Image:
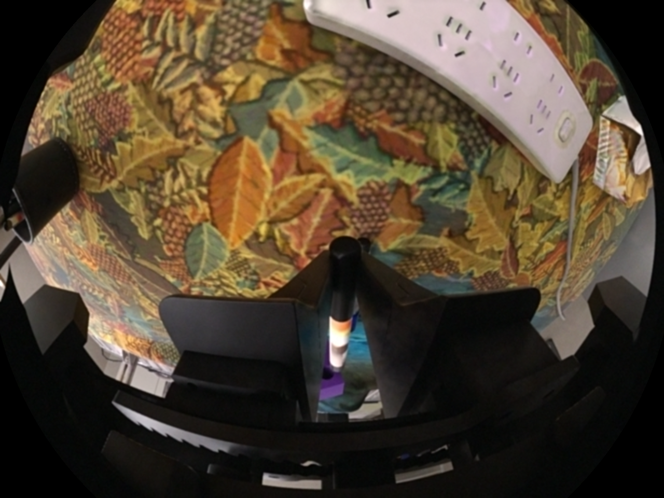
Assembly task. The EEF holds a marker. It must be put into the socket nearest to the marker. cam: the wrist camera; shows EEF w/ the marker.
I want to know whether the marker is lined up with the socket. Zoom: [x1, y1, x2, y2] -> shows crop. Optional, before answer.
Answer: [290, 310, 390, 410]
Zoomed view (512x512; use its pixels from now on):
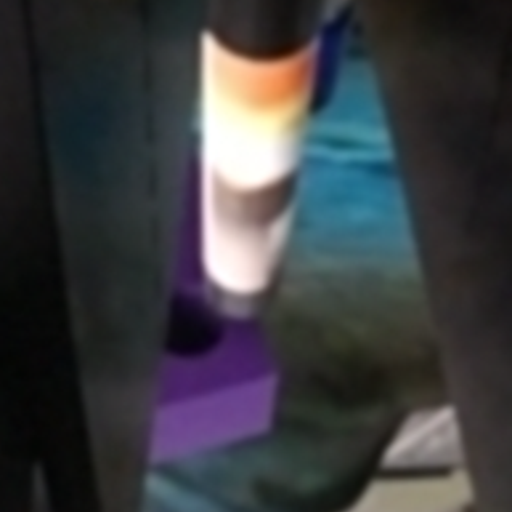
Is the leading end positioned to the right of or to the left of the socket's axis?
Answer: Right
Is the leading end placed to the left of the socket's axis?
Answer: No
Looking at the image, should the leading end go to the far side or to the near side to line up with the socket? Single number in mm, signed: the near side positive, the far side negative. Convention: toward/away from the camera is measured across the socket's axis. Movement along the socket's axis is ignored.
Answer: 4.9
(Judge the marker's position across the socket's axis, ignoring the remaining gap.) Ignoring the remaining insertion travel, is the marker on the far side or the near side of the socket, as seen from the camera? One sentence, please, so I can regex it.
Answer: It is on the far side.
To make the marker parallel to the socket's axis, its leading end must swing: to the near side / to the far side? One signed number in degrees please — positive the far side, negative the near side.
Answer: -1
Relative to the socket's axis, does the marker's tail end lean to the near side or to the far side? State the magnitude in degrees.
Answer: 1° to the near side
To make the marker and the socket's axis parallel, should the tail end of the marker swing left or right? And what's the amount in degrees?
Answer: 0°
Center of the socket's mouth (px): [187, 319]
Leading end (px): [242, 288]
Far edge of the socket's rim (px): [187, 283]
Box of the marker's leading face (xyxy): [206, 256, 277, 320]
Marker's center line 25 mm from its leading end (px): [246, 231]
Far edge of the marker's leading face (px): [241, 256]
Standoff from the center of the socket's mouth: 1.9 mm
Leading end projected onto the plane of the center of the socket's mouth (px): [242, 292]
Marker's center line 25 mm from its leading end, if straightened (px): [245, 228]
